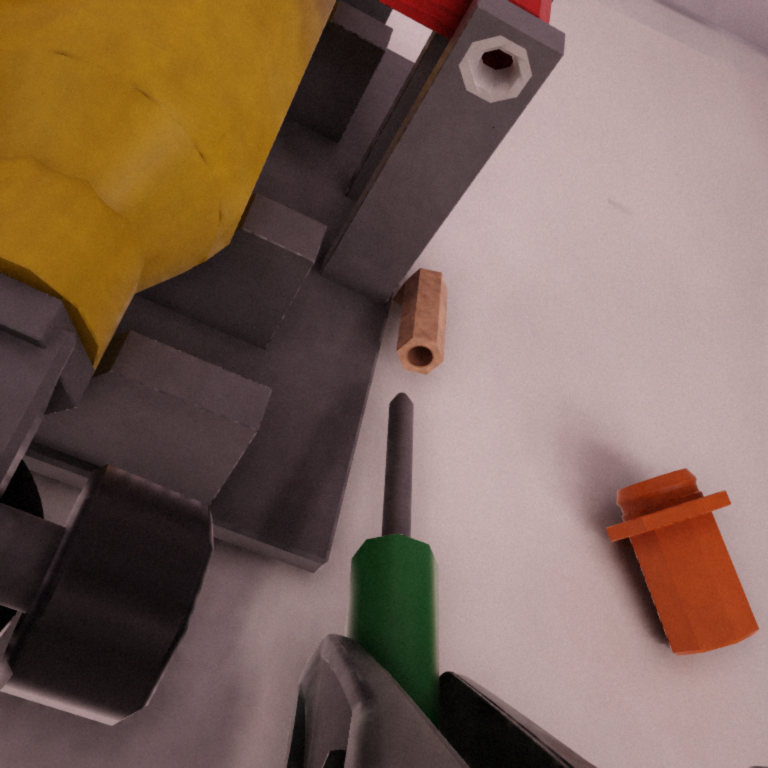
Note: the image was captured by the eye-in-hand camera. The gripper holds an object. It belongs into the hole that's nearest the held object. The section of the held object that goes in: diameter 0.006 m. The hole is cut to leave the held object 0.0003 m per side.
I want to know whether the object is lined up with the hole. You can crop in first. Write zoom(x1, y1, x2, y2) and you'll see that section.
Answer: zoom(290, 300, 480, 490)
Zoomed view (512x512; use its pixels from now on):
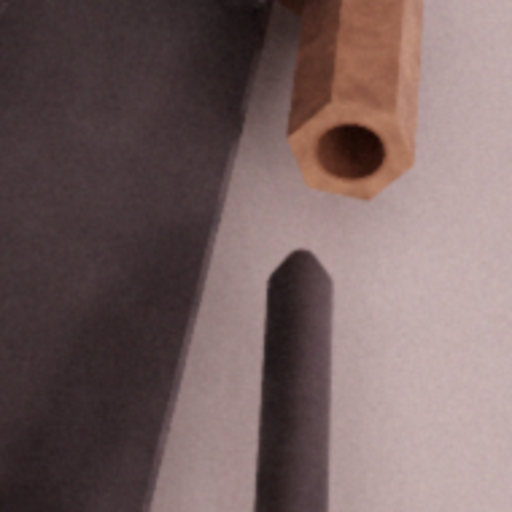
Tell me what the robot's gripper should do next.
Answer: Tilt the object's tail end 3° left, pivoting on its leading end. Shift the object 3 mm right and 2 mm toward the camera. Then slide it straight in.
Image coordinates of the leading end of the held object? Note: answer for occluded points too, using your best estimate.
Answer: (301, 257)
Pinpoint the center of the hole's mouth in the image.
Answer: (350, 152)
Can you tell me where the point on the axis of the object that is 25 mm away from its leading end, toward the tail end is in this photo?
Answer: (293, 456)
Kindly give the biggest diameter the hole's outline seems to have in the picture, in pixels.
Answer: 69 px
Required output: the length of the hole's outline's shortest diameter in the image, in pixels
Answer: 55 px
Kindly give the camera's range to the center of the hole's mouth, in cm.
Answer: 21.1 cm
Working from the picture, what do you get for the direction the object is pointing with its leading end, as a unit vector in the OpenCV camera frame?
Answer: [0.04, -0.64, 0.76]
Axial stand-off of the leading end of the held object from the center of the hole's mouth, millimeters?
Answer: 14 mm
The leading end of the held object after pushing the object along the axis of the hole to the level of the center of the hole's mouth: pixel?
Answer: (312, 165)
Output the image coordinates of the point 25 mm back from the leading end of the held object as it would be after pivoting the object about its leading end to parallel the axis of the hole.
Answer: (279, 452)
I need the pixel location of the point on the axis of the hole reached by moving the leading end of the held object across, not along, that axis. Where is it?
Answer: (341, 244)
